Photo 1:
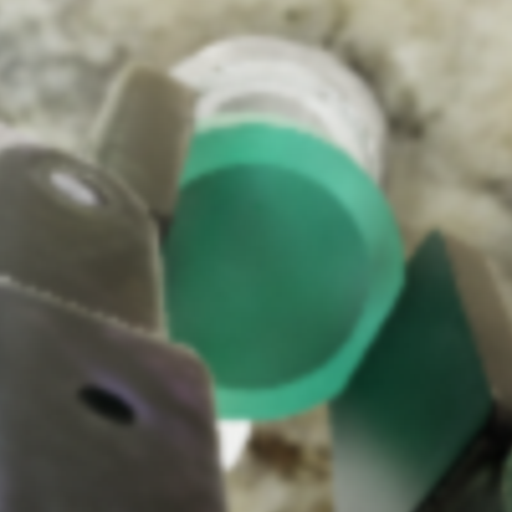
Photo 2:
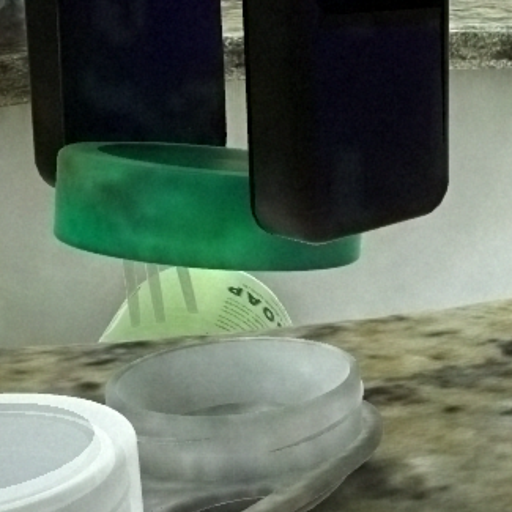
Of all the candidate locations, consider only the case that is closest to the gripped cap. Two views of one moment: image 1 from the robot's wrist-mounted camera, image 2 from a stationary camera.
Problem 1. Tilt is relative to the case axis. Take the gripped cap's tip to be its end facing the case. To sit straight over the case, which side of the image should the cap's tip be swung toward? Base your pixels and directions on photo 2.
Right
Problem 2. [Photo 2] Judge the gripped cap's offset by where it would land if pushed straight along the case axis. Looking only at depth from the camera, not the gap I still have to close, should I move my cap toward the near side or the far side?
Toward the far side.
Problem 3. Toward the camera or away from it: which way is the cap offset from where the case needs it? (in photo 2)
Toward
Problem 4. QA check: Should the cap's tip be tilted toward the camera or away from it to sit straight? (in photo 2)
The tip should be tilted 5° away from the camera.
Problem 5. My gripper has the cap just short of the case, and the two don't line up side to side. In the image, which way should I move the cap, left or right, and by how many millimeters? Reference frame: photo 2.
Right, 1.4 mm
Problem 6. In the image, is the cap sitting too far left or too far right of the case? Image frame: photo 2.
Left
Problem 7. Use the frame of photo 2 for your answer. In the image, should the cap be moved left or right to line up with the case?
Right
